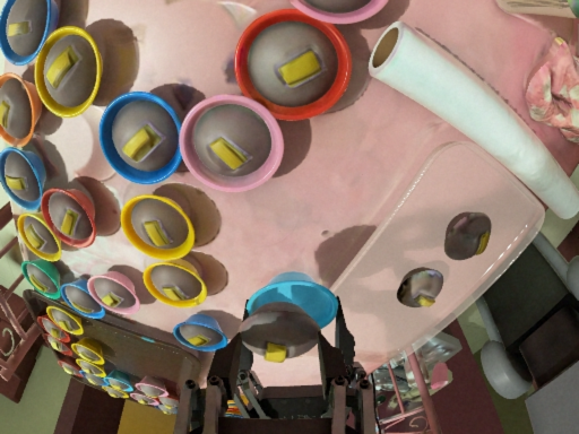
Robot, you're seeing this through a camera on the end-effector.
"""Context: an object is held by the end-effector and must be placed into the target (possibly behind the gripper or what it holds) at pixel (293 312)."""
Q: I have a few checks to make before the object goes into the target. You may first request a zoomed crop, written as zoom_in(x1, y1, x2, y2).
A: zoom_in(180, 214, 400, 434)
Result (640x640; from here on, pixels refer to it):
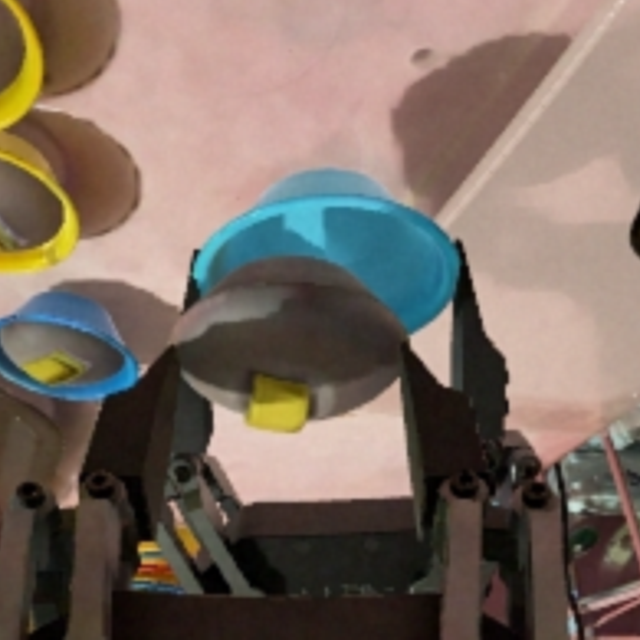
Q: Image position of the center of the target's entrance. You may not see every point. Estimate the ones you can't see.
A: [328, 287]
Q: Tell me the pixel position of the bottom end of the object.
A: [292, 299]
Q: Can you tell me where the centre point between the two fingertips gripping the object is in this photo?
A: [291, 347]
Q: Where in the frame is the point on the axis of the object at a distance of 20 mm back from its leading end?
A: [291, 360]
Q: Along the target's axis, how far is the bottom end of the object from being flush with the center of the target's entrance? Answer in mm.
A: 7.3 mm
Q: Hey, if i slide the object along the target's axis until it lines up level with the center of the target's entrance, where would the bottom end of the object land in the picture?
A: [291, 278]
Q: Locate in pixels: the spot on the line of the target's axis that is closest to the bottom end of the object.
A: [329, 308]
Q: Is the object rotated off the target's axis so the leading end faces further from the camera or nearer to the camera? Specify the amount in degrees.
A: 1.3 degrees further
